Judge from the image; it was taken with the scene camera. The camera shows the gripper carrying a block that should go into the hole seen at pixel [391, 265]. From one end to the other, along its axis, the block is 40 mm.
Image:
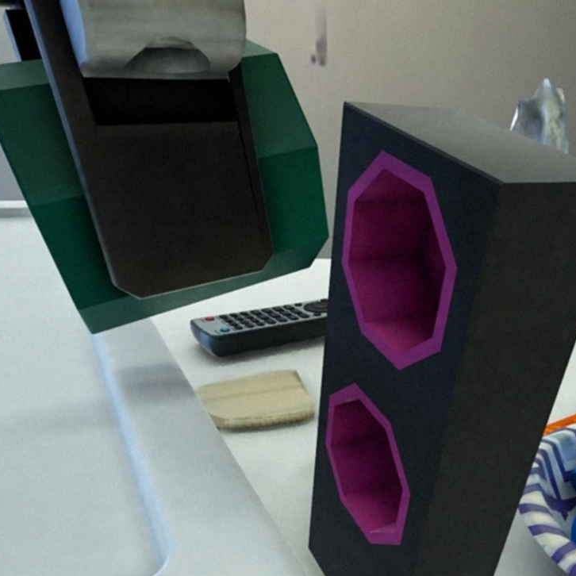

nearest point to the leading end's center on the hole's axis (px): [267, 278]
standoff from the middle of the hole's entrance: 30.7 mm
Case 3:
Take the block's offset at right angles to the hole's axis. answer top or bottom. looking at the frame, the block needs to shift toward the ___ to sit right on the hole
bottom
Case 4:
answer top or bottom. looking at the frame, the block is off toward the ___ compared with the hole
top
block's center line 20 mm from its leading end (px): [167, 183]
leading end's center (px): [279, 159]
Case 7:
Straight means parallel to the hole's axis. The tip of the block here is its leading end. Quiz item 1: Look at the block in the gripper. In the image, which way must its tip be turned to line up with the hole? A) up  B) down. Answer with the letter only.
B
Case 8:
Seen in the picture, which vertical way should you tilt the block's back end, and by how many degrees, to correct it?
Up, 11.3°
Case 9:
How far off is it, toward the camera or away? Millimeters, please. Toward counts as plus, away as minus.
+14.1 mm
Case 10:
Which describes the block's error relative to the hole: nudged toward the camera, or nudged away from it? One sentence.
It's nudged toward the camera.
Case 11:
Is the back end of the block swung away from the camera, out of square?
Yes
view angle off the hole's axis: 58.8°
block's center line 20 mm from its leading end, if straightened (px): [162, 157]
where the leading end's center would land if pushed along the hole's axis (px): [418, 160]
